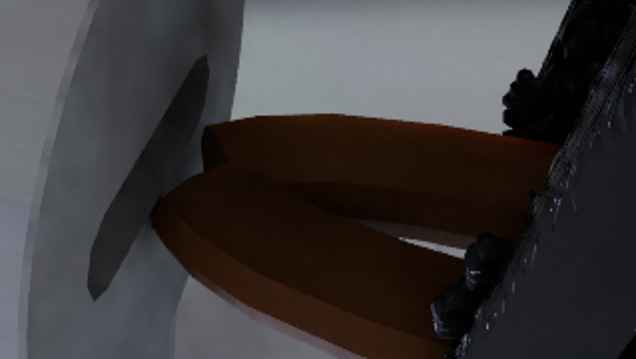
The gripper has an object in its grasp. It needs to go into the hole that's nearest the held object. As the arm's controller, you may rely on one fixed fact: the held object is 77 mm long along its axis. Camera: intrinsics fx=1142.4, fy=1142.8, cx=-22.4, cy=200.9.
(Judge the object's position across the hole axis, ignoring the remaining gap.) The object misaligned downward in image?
Yes
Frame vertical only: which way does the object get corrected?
Toward the top
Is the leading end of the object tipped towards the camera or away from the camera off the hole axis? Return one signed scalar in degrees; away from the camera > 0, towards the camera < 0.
1
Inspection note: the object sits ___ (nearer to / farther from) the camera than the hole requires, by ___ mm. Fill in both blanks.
Farther from, 9.1 mm
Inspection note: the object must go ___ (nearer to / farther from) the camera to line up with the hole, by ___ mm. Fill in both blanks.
Nearer to, 9.1 mm
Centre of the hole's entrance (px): (153, 169)
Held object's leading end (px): (176, 181)
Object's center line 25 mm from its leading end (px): (396, 237)
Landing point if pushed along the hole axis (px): (172, 180)
